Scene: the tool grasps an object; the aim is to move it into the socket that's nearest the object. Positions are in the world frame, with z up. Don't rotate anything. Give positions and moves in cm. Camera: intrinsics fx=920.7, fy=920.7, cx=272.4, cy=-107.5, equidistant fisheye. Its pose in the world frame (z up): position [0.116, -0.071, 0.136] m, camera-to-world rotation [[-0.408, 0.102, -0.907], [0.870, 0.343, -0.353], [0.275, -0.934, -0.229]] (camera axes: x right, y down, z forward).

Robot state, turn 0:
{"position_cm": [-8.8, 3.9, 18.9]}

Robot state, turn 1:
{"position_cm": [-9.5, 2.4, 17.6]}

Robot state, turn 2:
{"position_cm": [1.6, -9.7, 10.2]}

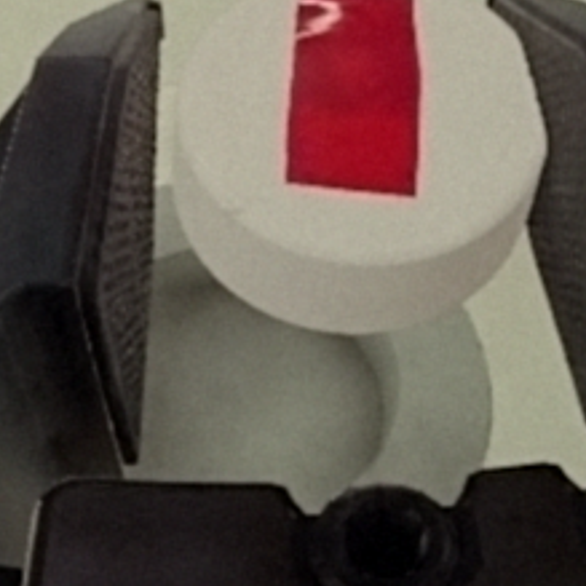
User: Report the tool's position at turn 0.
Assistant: [-8.8, 3.9, 18.9]

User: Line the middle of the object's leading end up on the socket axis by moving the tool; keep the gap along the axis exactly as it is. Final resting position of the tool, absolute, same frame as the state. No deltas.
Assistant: [3.0, -10.1, 9.7]

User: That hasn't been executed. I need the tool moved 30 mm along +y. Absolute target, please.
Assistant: [1.6, -6.7, 10.2]
